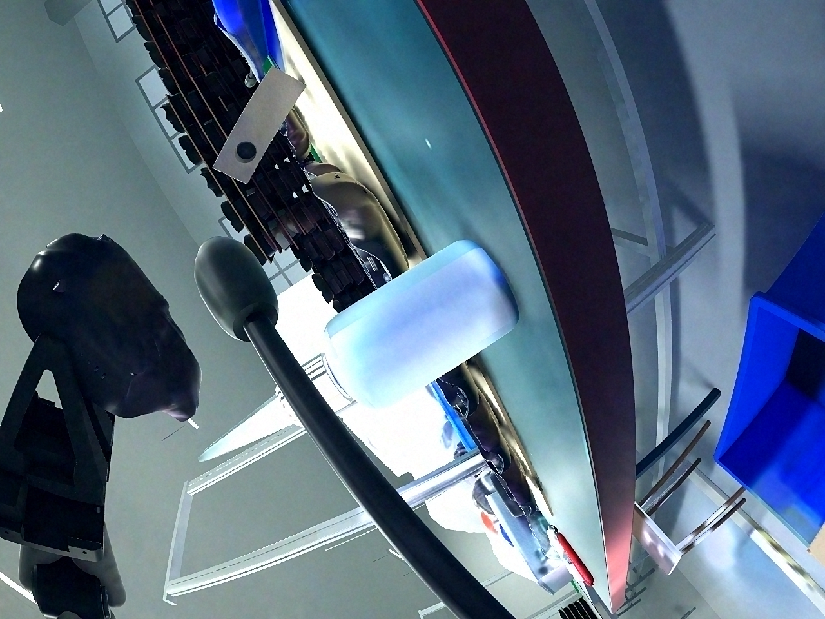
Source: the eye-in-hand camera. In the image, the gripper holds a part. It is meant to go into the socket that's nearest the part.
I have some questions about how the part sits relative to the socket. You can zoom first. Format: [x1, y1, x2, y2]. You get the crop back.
[0, 60, 400, 460]
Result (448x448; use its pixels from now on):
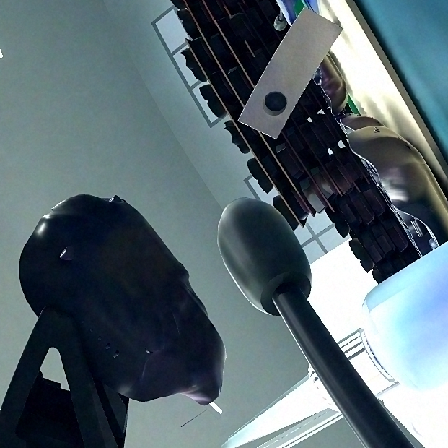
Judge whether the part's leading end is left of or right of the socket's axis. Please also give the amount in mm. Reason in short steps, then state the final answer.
Leading end at (241, 217), socket at (274, 103)
Gap along the axis ≈ 182.5 mm
Pushed straight in, it lands at (277, 100)
Its miss has a component of 3.5 px right
Scale that way ≈ 1.59 px/mm
Offset = 3.5 / 1.59 = 2.2 mm
Final answer: 2.2 mm right
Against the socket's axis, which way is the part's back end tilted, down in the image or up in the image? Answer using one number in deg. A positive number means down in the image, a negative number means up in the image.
+10
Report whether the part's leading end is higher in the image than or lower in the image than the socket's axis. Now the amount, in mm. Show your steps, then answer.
Leading end at (241, 217), socket at (274, 103)
Gap along the axis ≈ 182.5 mm
Pushed straight in, it lands at (277, 100)
Its miss has a component of 2.3 px up in the image
Scale that way ≈ 1.55 px/mm
Offset = 2.3 / 1.55 = 1.5 mm
Final answer: 1.5 mm higher
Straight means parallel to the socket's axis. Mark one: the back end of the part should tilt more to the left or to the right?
left
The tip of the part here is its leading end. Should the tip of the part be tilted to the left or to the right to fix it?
The tip should be tilted to the right.
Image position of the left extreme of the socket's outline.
(262, 106)
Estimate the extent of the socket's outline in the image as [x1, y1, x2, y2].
[262, 91, 286, 115]
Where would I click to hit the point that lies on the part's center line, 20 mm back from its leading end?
(268, 271)
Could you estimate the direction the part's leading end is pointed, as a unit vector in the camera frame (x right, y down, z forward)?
[-0.62, -0.58, 0.53]
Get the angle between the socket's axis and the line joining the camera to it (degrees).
8
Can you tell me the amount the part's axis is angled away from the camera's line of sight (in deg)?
32
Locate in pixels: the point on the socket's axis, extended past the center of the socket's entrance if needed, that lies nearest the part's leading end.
(233, 225)
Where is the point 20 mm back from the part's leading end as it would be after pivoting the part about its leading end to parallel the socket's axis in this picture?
(231, 265)
